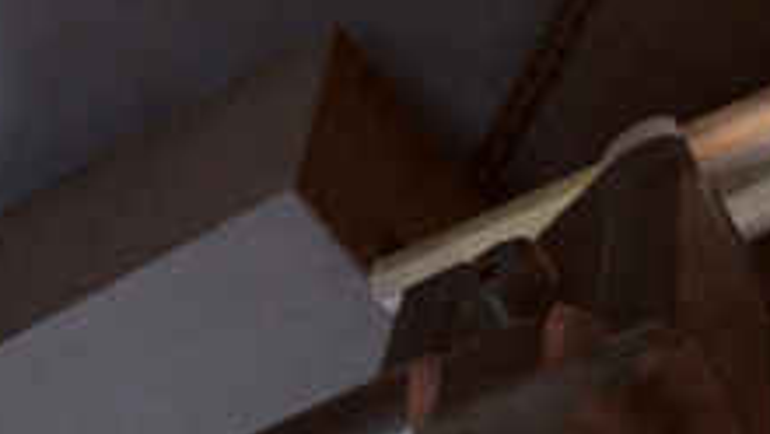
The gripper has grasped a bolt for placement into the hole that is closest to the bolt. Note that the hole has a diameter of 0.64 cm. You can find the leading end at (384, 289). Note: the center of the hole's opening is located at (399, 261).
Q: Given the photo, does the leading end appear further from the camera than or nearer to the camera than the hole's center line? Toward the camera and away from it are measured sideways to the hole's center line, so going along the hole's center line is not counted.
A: Nearer
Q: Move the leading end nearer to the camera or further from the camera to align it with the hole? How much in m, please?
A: Further, 0.008 m
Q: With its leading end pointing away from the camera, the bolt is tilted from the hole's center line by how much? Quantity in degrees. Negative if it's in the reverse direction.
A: 5
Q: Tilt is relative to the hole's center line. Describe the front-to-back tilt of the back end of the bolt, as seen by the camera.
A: Leaning toward the camera
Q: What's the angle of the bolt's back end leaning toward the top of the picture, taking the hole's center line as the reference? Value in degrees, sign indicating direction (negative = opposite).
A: -3
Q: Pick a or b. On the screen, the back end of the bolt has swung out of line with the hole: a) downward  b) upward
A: a
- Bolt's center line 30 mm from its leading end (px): (681, 160)
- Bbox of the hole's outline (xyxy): [379, 230, 419, 293]
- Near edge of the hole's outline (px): (386, 268)
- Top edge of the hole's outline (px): (383, 230)
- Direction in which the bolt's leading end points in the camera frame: [-0.81, 0.40, 0.42]
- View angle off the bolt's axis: 60°
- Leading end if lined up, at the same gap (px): (411, 255)
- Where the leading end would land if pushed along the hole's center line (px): (372, 295)
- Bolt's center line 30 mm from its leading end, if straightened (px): (681, 139)
